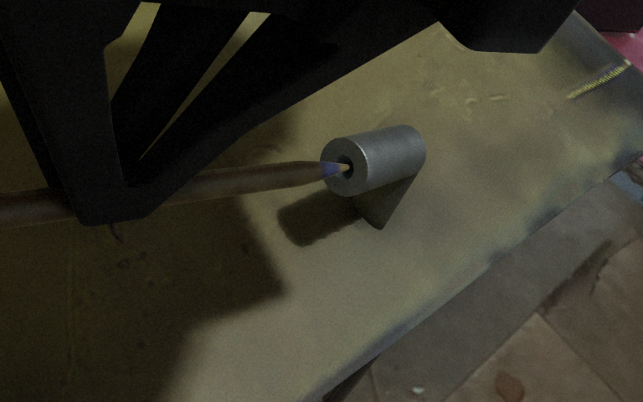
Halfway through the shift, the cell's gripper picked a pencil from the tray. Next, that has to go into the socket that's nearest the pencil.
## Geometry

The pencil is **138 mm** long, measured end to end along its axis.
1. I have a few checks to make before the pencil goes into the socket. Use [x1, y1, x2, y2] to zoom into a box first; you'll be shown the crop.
[250, 100, 390, 240]
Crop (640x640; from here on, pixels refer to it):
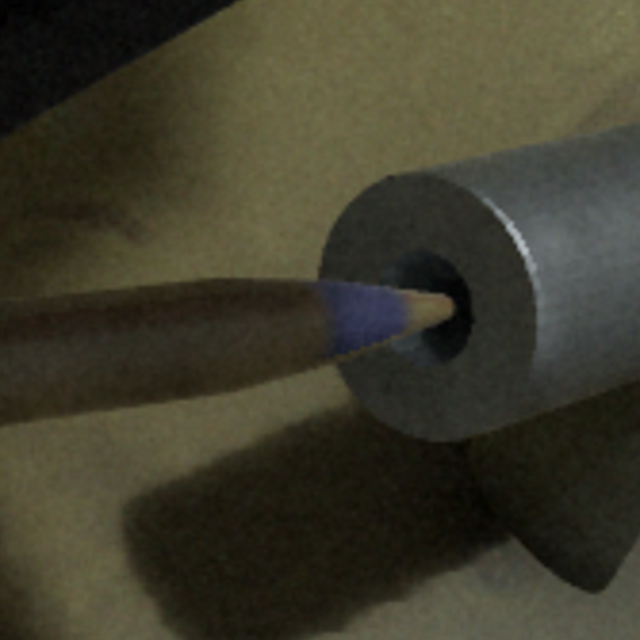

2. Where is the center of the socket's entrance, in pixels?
[424, 308]

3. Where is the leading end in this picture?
[445, 307]

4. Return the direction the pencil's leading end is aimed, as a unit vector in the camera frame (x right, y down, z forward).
[0.74, -0.13, 0.66]

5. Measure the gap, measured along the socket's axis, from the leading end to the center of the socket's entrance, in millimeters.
4.2

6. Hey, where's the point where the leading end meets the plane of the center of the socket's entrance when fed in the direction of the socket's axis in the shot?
[482, 296]

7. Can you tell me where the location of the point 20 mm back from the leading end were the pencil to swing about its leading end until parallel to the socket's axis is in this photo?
[247, 363]

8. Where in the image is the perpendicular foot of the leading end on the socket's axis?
[386, 319]

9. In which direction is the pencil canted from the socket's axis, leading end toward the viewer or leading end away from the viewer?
toward

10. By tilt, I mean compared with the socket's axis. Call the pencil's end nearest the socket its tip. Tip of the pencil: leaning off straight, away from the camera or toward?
Toward

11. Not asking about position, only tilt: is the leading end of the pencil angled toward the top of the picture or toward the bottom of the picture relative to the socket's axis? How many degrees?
6° down

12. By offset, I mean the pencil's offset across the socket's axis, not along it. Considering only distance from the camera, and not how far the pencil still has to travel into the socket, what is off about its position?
It is too close to the camera

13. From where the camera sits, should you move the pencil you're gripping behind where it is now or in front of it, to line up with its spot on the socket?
Behind
